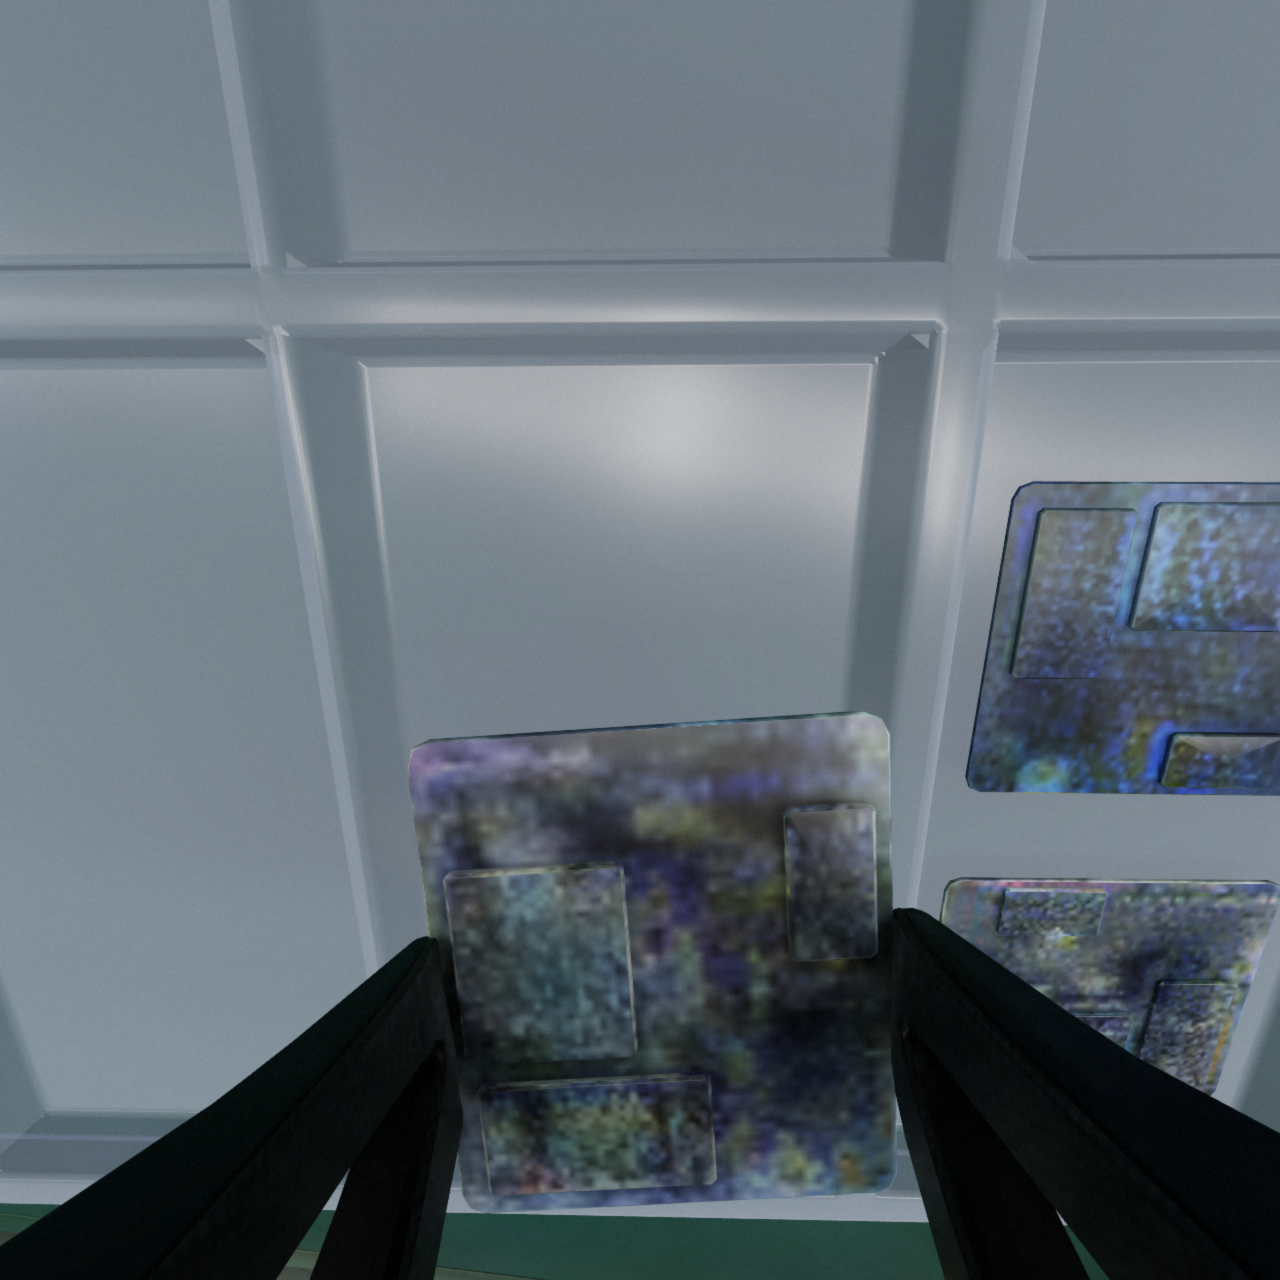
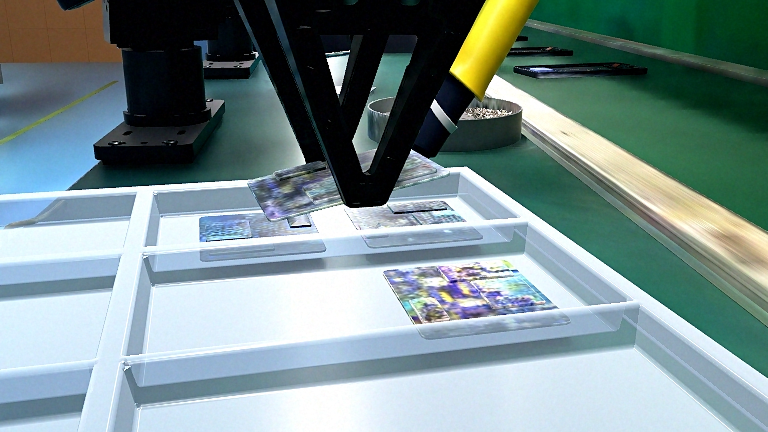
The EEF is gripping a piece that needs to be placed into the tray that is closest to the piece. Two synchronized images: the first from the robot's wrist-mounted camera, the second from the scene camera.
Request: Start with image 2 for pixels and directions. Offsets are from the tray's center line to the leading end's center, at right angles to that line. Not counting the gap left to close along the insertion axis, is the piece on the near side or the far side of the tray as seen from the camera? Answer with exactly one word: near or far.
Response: far
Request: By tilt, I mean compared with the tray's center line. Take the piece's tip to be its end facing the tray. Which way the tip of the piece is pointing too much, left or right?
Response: It points too much to the right.
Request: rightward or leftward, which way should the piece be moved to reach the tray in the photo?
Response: rightward
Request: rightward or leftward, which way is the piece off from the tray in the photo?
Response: leftward
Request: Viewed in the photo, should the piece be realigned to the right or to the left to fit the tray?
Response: Right
